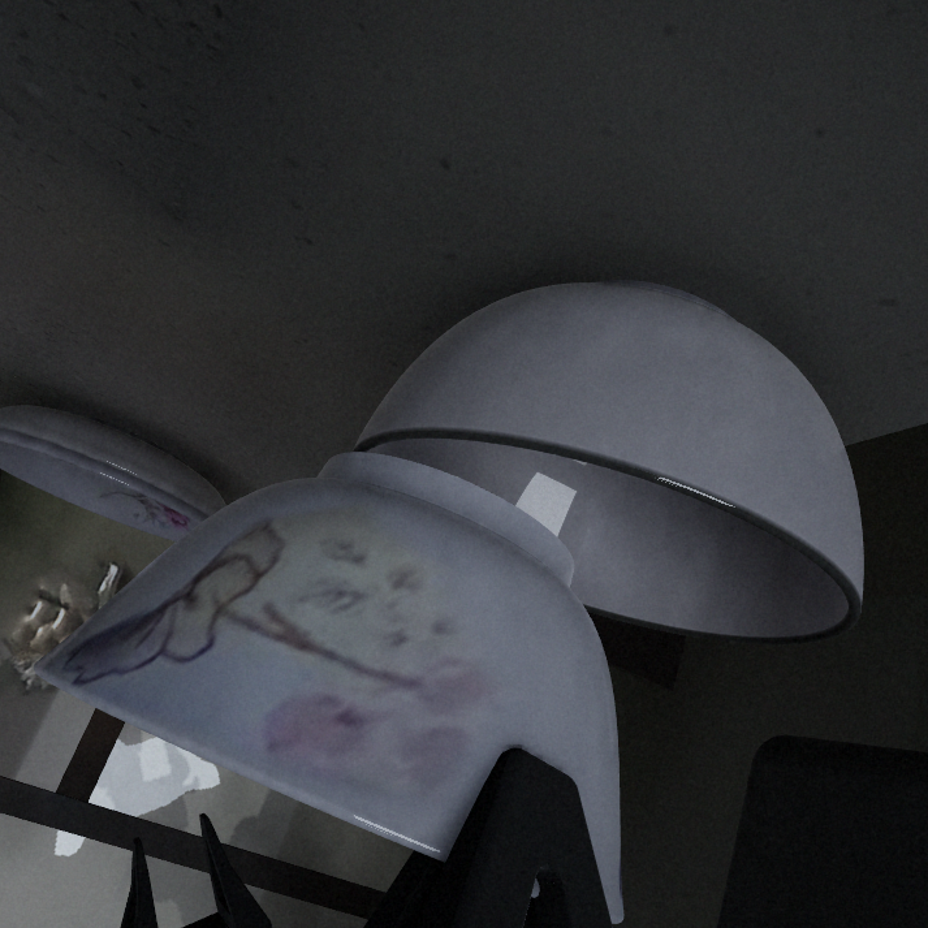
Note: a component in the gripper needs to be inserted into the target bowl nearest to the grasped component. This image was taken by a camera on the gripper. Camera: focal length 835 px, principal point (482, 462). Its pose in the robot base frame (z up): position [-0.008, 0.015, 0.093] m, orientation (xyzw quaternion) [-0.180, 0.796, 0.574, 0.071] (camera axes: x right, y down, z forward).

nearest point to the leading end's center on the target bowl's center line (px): (581, 569)

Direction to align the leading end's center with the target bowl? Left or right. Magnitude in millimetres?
30.6 mm right
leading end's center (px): (448, 520)
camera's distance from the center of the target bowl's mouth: 18.4 cm
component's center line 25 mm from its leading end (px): (401, 627)
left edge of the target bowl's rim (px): (356, 478)
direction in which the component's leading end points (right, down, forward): [0.37, -0.85, 0.37]
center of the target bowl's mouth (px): (585, 556)

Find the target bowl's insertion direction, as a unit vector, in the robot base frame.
[0.00, 0.00, -1.00]
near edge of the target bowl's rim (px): (639, 478)

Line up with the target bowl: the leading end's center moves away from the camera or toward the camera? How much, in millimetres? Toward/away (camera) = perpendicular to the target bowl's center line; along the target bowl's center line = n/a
3.2 mm away

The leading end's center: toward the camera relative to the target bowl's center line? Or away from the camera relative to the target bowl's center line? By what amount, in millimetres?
3.2 mm toward

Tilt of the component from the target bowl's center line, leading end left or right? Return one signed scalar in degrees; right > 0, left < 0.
3

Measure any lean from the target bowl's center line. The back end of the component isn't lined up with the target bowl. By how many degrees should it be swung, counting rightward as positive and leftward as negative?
+3°

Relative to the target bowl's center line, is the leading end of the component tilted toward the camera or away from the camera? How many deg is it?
2° away

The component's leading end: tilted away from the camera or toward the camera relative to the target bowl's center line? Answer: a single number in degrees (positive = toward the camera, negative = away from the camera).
-2

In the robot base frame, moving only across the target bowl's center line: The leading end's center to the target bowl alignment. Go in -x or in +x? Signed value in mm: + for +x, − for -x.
-30.7
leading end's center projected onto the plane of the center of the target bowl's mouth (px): (453, 507)

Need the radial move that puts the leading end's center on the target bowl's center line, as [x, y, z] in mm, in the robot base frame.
[-30.7, -2.1, 0.0]
